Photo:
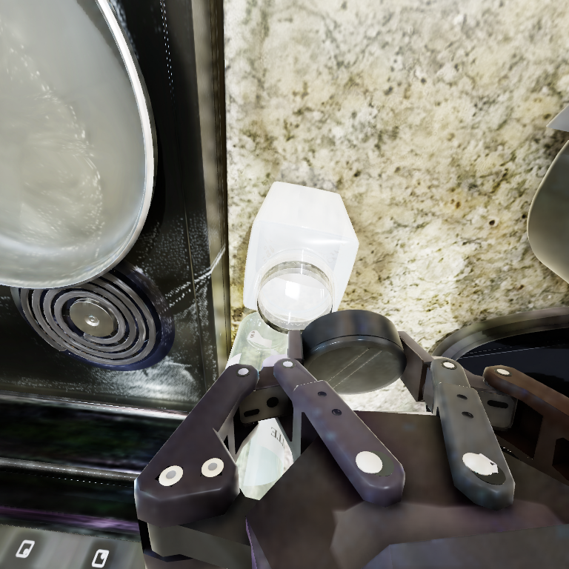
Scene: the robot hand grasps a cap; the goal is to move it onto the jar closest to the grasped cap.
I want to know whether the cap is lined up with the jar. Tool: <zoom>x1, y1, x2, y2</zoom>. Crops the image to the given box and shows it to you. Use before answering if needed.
<zoom>170, 170, 480, 480</zoom>
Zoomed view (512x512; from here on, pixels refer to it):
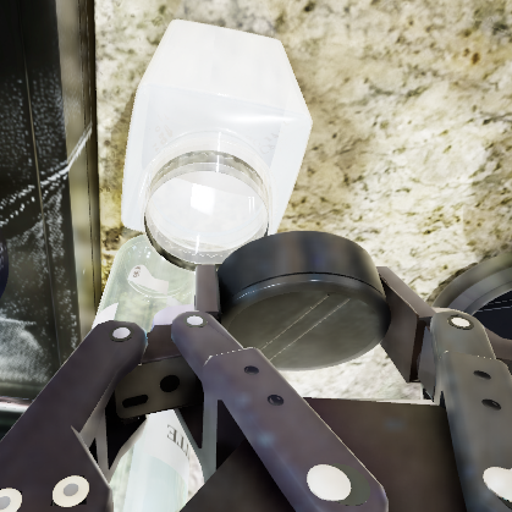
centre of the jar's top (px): x=205, y=225
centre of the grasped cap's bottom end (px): x=293, y=282
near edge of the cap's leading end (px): x=296, y=229
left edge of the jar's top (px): x=140, y=228
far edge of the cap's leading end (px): x=290, y=324
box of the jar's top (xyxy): [140, 167, 272, 275]
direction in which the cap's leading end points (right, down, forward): [0.02, -0.69, 0.73]
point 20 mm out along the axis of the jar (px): x=203, y=260
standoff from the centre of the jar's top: 17 mm
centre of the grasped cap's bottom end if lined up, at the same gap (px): x=203, y=254
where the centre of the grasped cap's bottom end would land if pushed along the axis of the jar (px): x=287, y=251

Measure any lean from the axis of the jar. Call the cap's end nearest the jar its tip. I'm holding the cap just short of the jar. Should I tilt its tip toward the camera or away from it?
Away from the camera.

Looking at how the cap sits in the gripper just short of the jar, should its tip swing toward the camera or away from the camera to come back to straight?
Its tip should swing 12.2° away from the camera.

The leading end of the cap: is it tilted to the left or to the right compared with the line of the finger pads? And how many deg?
right, 0.1 degrees

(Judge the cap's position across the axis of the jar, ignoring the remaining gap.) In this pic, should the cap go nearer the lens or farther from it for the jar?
Nearer

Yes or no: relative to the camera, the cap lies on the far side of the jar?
Yes
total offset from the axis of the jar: 33 mm
